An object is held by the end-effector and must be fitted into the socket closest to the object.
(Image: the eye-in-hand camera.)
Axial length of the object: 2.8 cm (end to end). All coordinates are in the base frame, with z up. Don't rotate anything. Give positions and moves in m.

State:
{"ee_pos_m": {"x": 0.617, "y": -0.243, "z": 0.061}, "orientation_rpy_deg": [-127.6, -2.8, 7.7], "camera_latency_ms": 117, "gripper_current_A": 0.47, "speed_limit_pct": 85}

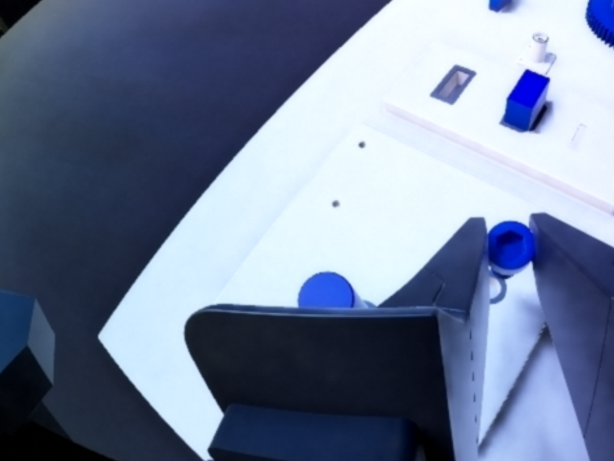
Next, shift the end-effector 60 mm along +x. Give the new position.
{"x": 0.677, "y": -0.243, "z": 0.061}
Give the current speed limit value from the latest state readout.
85%
